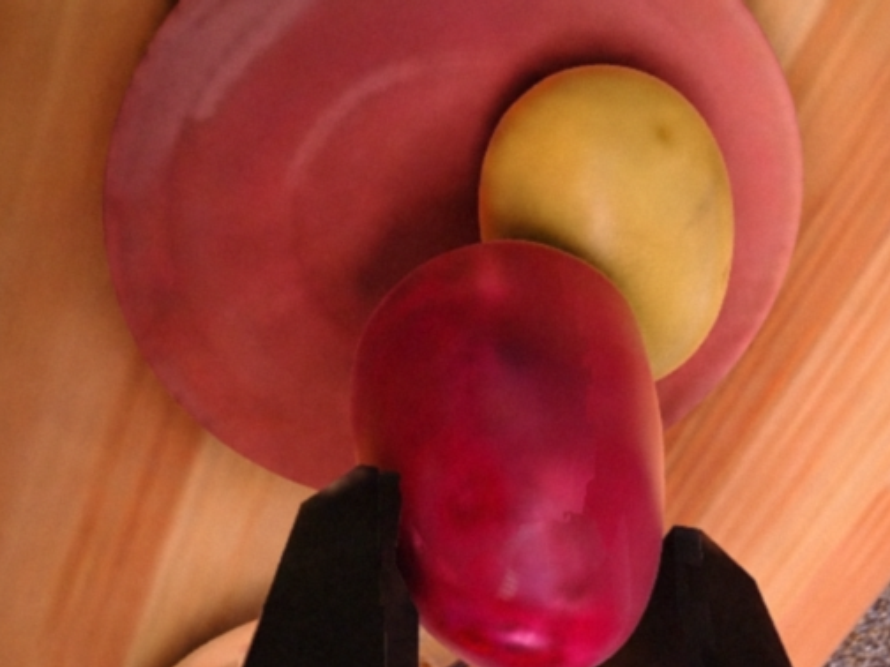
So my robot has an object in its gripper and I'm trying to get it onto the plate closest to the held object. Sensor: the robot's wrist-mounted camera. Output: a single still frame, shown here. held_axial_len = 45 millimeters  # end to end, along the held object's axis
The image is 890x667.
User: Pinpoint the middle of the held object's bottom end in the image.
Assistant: [491, 377]
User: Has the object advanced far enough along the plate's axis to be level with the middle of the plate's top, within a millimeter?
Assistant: No
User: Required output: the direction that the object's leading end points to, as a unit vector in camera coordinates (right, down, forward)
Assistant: [-0.11, -0.62, 0.78]
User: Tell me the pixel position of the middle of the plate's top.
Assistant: [462, 235]
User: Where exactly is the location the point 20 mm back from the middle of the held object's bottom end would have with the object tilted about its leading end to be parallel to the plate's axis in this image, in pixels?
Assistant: [514, 477]
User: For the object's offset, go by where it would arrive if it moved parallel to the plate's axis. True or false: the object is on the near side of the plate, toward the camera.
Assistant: False
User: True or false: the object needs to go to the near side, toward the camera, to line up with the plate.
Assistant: True
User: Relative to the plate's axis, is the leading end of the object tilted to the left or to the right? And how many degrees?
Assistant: 2° right
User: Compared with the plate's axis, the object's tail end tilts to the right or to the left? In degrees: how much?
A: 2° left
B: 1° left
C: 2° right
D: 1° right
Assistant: A
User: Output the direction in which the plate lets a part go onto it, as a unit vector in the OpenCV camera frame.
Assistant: [-0.14, -0.60, 0.79]
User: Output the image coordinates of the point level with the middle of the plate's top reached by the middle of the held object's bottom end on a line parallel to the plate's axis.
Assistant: [465, 265]
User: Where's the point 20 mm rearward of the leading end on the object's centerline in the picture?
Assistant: [509, 480]
